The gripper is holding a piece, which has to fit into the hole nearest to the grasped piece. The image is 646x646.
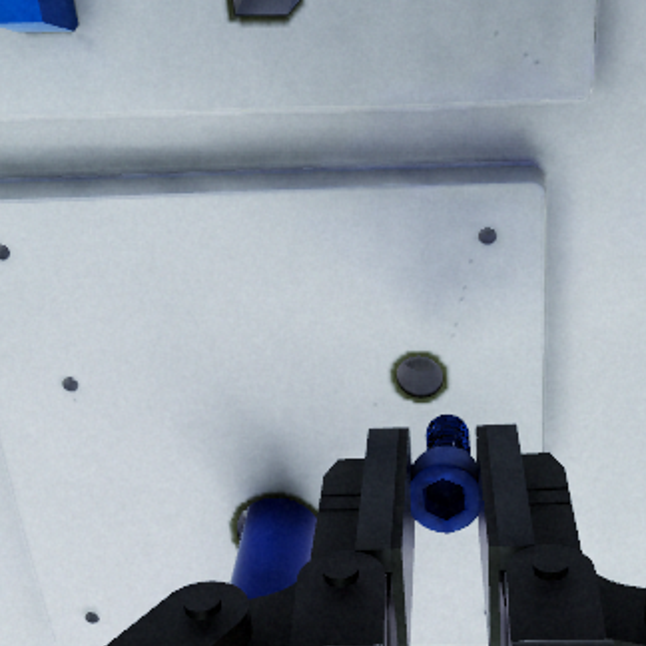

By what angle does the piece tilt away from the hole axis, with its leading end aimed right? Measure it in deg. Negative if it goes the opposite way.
1
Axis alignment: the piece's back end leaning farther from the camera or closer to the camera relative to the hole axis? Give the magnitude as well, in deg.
11° closer
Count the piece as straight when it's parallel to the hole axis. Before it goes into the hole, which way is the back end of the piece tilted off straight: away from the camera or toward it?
The back end is tilted 11° toward the camera.
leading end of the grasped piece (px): (447, 433)
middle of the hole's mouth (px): (420, 377)
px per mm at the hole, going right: 5.1
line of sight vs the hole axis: 31°
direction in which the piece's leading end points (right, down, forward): [0.04, -0.41, 0.91]
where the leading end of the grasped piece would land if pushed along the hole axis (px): (448, 376)
